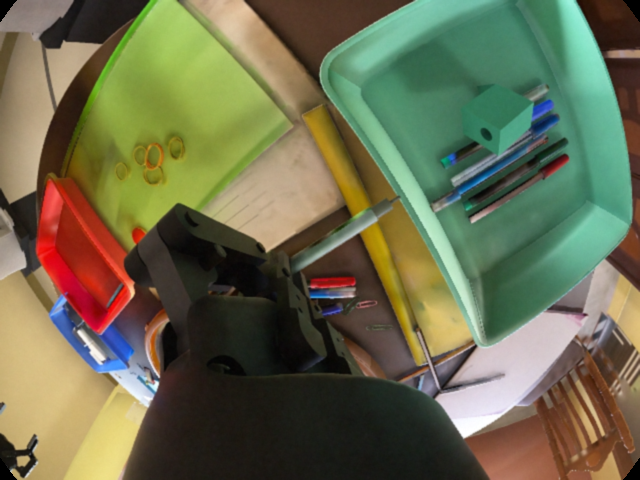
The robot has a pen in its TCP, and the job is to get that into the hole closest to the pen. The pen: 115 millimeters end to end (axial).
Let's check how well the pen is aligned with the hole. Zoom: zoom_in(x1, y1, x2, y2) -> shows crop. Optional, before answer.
zoom_in(320, 50, 510, 240)
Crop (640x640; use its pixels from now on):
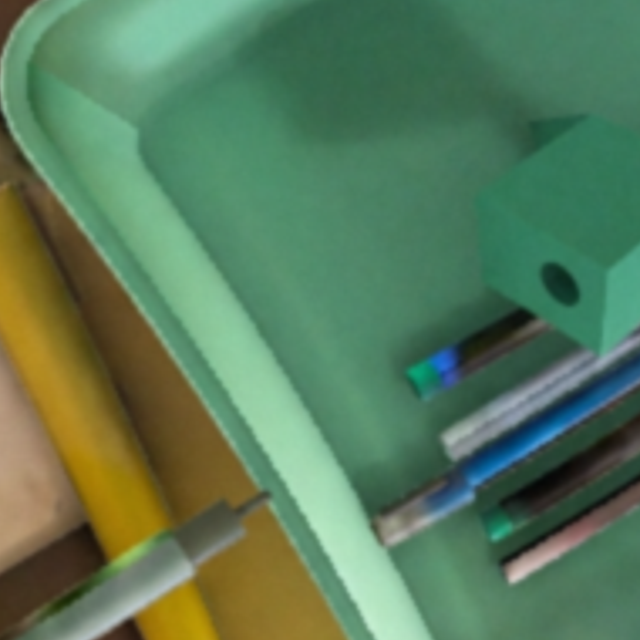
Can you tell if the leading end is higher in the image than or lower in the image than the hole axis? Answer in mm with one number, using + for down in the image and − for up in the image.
-2.9
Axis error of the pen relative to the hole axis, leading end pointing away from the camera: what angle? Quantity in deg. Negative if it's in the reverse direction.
-9
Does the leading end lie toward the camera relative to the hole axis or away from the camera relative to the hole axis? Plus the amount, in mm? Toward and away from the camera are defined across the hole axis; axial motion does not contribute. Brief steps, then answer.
Leading end at (271, 492), hole at (559, 284)
Gap along the axis ≈ 79.3 mm
Pushed straight in, it lands at (559, 266)
Its miss has a component of 10.4 px toward the camera
Scale that way ≈ 2.89 px/mm
Offset = 10.4 / 2.89 = 3.6 mm
Final answer: toward, 3.6 mm
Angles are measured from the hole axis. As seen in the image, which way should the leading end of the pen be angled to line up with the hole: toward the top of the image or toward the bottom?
top
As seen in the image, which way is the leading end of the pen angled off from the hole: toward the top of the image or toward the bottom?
bottom
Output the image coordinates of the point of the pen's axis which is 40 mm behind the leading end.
(77, 617)
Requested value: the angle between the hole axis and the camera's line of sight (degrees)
52°
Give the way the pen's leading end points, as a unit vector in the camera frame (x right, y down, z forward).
[0.82, -0.53, -0.23]
